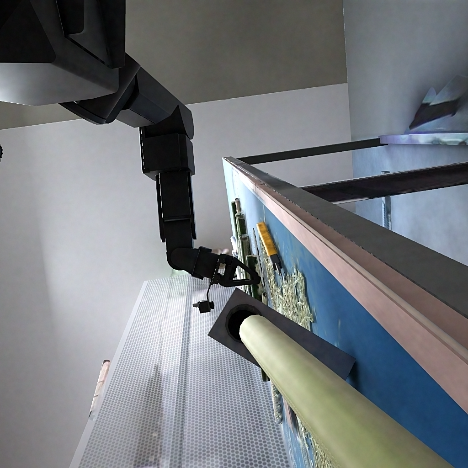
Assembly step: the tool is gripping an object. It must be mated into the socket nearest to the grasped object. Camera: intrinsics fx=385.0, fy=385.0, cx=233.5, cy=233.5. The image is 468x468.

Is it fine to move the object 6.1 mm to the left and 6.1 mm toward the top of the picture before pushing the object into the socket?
Not yet. Tilt the object's tail end 10° to the left and 14° toward the top of the picture, pivoting on its leading end. Then make that move, and slide it straight in.
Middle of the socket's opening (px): [244, 323]
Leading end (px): [255, 331]
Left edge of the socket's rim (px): [227, 323]
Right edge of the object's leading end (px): [271, 330]
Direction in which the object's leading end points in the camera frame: [-0.17, 0.02, 0.99]
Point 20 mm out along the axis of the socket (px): [245, 322]
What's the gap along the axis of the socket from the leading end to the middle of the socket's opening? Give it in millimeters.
Hard to tell from nearly end-on: about 11 to 41 mm. A side view would help.
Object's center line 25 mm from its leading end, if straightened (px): [257, 330]
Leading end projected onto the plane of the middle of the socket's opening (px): [253, 332]
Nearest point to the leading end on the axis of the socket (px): [246, 321]
